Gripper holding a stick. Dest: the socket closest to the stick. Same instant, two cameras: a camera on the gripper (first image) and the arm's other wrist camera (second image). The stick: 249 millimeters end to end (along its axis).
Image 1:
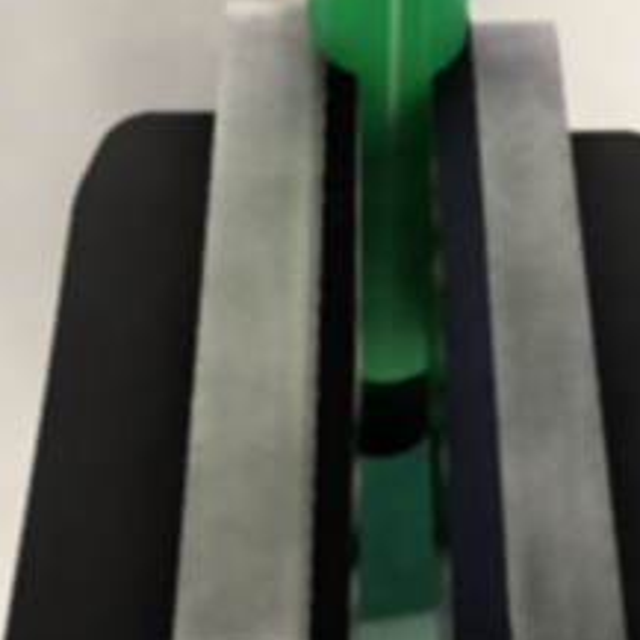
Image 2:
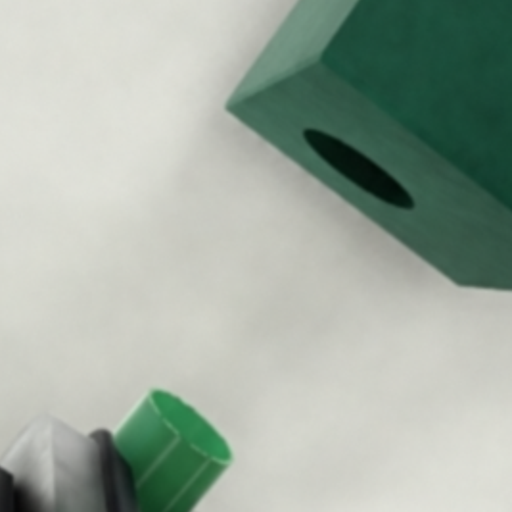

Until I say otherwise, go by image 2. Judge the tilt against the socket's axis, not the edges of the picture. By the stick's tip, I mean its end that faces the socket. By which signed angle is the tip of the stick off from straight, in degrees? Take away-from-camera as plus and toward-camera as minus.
-15°
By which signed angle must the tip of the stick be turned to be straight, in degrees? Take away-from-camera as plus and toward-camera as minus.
+15°
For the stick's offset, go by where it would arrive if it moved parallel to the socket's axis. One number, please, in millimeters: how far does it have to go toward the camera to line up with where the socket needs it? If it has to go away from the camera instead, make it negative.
-2.4 mm
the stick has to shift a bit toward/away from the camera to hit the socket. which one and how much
away, 2.4 mm
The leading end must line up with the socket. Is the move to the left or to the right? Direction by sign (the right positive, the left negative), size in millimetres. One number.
-0.6
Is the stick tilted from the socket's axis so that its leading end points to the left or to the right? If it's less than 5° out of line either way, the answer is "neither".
right
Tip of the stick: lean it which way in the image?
Left
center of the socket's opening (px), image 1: (377, 397)
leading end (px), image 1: (384, 330)
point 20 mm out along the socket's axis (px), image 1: (379, 309)
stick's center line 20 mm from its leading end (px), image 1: (391, 113)
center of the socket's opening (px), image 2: (358, 169)
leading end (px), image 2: (191, 425)
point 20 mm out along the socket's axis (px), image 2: (208, 388)
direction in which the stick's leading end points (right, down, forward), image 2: [0.64, -0.75, -0.14]
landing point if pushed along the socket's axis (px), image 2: (368, 167)
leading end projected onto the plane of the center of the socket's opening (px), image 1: (381, 427)
